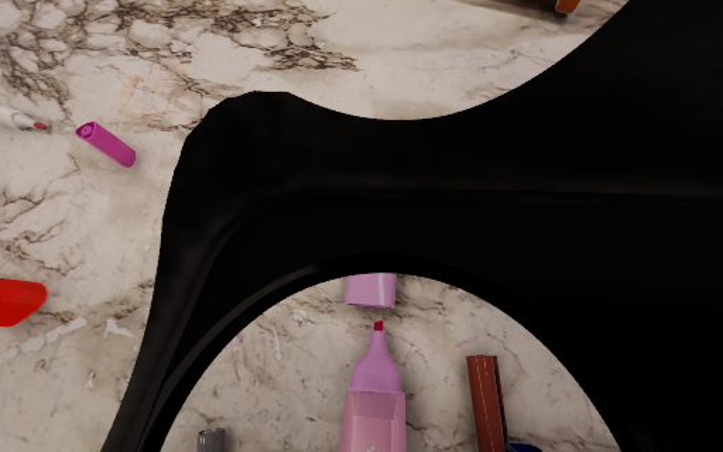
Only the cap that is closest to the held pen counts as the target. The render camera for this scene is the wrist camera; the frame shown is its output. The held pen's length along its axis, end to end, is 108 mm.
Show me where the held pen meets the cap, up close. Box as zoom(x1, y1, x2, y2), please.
zoom(290, 260, 440, 410)
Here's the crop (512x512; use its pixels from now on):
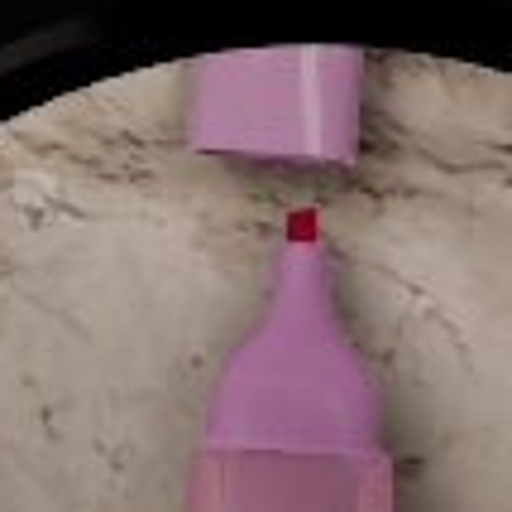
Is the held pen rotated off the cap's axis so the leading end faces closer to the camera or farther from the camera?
Farther
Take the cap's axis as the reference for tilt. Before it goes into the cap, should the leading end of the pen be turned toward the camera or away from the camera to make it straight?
toward
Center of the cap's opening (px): [270, 156]
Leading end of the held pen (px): [303, 206]
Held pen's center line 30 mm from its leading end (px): [291, 447]
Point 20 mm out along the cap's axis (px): [259, 309]
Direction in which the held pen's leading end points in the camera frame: [0.08, -0.83, 0.55]
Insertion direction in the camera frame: [0.08, -0.96, 0.28]
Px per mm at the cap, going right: 7.1
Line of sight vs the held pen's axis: 72.6 degrees
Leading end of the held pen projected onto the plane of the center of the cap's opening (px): [306, 160]
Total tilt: 17.1 degrees
